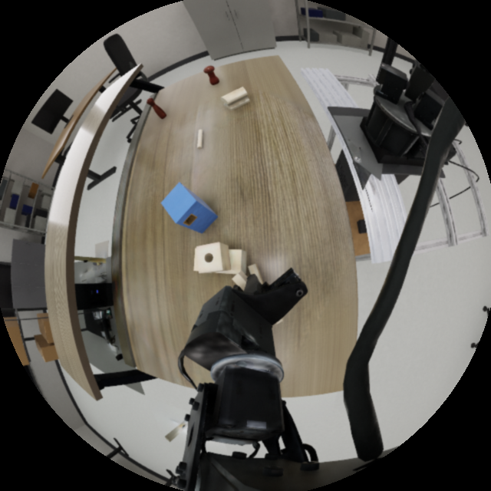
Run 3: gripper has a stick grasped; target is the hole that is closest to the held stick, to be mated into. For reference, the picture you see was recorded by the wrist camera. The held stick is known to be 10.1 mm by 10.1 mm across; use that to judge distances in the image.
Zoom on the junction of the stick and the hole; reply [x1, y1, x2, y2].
[160, 190, 260, 290]
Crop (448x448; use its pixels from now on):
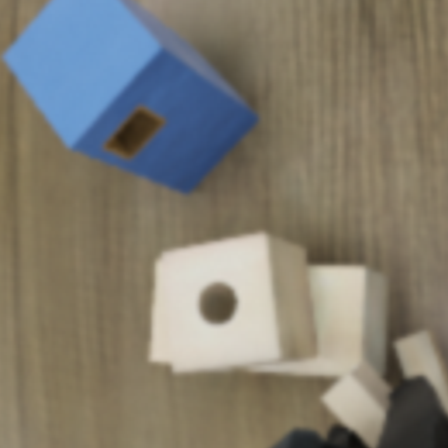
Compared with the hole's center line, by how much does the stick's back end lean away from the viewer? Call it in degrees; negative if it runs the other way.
12
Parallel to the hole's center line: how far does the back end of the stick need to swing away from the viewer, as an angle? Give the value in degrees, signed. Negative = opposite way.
-12
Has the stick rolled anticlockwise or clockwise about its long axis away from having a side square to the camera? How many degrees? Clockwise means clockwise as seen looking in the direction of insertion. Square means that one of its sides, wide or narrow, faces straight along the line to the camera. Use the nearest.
Hard to tell from this view: somewhere between 20° anticlockwise and 56° anticlockwise. I'd look again from closer, or from another side.
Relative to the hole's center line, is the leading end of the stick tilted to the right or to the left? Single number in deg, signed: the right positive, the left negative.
-1
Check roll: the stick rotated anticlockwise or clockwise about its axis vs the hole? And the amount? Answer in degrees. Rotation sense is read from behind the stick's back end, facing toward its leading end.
Unclear from this view: probably between 9° clockwise and 28° anticlockwise. I'd look again from closer, or from another side.
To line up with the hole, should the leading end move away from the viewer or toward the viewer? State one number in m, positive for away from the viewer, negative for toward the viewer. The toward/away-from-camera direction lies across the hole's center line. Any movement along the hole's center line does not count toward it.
0.0071
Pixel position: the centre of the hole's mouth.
(134, 133)
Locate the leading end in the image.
(342, 378)
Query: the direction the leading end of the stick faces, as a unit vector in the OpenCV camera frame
[-0.67, -0.74, 0.04]
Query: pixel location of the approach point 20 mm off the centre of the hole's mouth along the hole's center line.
(175, 183)
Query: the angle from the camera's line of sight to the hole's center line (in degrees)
58°
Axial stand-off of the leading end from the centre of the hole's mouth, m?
0.0886 m
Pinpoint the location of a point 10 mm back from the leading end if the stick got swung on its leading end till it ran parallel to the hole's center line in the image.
(371, 410)
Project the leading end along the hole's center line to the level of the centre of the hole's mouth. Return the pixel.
(125, 123)
